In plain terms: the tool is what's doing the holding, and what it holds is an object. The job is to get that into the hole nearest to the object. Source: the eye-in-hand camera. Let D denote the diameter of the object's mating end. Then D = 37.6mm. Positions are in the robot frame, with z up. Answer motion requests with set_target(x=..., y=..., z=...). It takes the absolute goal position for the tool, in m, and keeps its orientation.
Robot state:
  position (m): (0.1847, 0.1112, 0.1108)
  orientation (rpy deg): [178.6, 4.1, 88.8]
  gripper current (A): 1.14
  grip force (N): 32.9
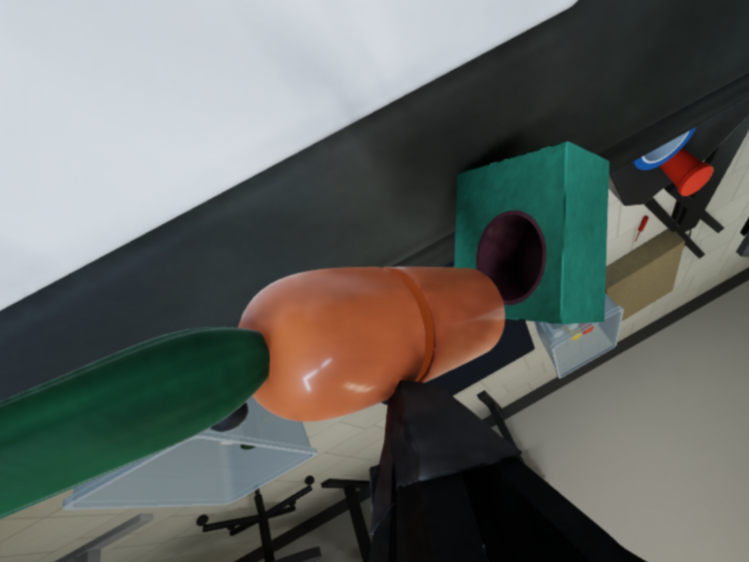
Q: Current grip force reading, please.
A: 32.9 N
